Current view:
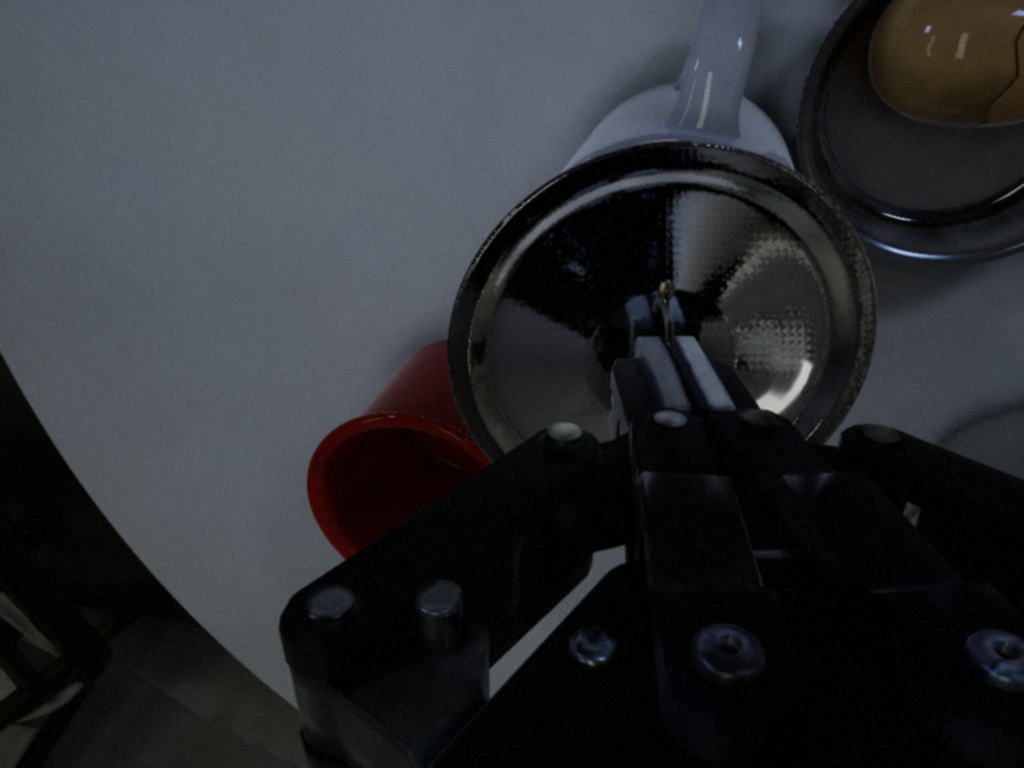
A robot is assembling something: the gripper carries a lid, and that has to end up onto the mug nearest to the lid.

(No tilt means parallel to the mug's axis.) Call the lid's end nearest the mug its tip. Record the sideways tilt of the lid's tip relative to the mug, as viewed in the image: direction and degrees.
Left, 14°
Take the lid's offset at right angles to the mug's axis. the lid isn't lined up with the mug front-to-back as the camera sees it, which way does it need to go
forward, toward the camera
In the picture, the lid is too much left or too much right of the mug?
Too much right
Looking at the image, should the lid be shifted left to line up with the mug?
Yes
